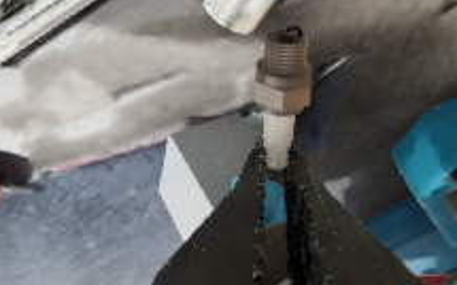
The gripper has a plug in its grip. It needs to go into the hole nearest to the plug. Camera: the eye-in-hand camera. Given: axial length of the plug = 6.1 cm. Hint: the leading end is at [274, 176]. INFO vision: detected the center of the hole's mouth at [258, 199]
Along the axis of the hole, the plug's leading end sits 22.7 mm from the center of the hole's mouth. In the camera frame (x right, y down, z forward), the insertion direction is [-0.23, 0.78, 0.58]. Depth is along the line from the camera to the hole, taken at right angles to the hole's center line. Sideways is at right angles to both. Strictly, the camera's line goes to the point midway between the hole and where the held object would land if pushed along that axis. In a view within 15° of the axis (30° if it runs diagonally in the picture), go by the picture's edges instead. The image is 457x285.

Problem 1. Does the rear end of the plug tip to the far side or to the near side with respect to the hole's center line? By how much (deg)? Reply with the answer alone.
9° to the far side

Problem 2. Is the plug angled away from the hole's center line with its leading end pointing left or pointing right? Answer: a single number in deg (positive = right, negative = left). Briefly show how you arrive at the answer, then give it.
Leading end at [274, 176]
50 mm back along its center line: [284, 56]
If it were straight, that would be at [317, 80]
The difference has a component of 39.7 px left
At about 3.16 px/mm, that's 39.7 / 3.16 = 12.6 mm
Its rear end leans asin(12.6 / 50) = 15° that way, so its leading end points right
So: 15

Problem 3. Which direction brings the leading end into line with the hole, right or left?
left

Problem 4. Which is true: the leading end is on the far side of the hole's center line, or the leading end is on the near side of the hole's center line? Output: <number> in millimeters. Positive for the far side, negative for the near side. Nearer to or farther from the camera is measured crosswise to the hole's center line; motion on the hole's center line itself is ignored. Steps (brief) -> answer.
Leading end at [274, 176], hole at [258, 199]
Gap along the axis ≈ 22.7 mm
Pushed straight in, it lands at [259, 209]
Its miss has a component of 8.9 px to the near side
Scale that way ≈ 2.09 px/mm
Offset = 8.9 / 2.09 = 4.3 mm
So: -4.3

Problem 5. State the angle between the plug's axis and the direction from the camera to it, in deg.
49

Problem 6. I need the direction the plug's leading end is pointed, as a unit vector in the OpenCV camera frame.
[-0.05, 0.92, 0.39]

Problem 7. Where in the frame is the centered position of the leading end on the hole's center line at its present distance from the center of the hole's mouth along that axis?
[273, 166]

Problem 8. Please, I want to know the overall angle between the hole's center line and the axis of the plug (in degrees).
17

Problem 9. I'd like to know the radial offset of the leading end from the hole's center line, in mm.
4.7
